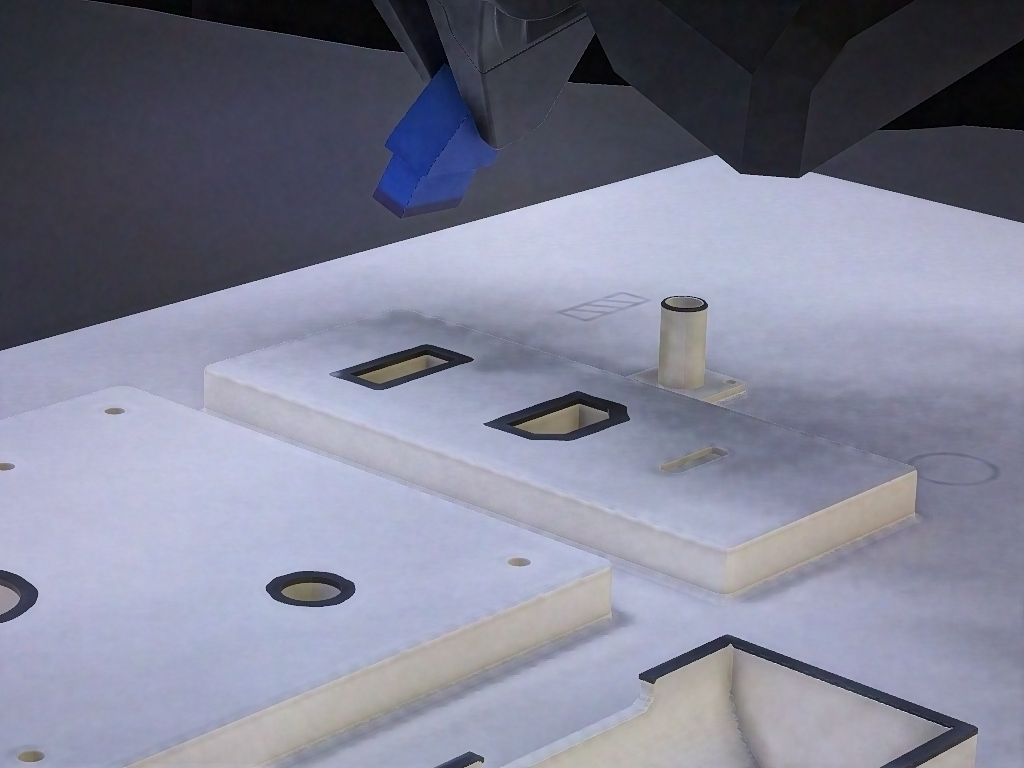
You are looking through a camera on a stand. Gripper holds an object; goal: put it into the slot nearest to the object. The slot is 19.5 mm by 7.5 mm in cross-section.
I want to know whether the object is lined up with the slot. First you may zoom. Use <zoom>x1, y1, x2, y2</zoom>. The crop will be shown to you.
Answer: <zoom>290, 100, 690, 500</zoom>
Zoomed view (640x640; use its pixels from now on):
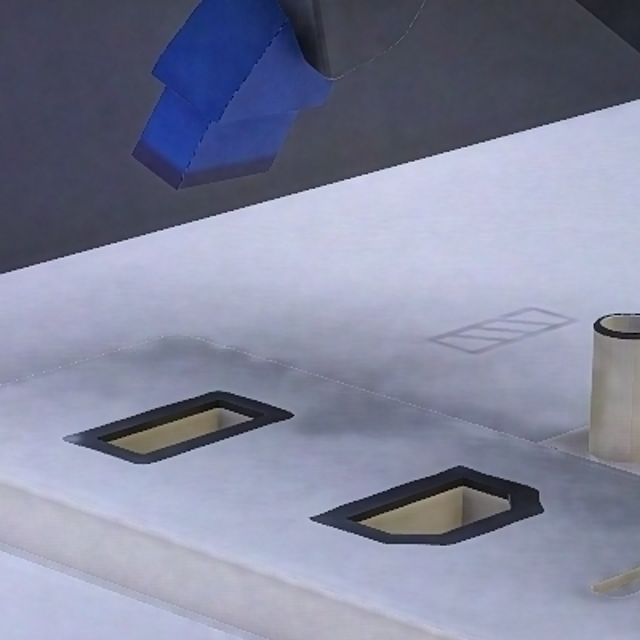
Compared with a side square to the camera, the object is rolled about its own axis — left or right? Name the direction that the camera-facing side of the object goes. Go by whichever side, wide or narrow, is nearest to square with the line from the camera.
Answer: left
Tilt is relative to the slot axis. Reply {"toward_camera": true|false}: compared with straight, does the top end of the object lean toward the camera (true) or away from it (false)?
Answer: {"toward_camera": true}
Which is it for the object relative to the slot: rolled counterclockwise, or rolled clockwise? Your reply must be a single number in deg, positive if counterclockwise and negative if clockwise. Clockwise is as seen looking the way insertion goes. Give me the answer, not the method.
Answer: 10
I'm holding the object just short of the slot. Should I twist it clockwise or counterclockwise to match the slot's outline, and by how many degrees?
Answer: Clockwise, 10 degrees.
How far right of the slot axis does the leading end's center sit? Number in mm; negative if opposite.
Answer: 1.7
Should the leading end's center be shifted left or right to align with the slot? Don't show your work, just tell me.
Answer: left
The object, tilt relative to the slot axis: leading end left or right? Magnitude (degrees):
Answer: left, 24°
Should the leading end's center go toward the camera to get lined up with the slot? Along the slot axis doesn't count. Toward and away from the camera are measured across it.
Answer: yes
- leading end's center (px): [200, 163]
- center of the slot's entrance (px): [181, 426]
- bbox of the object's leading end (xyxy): [130, 138, 268, 190]
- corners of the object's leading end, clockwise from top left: [130, 155], [224, 138], [268, 171], [176, 190]
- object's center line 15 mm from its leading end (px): [259, 46]
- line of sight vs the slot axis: 71°
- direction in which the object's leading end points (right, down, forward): [-0.43, 0.80, 0.41]
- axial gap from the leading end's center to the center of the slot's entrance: 28.3 mm
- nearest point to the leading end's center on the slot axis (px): [184, 174]
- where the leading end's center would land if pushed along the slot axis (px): [197, 413]
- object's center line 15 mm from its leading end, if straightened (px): [202, 27]
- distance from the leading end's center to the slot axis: 4.9 mm
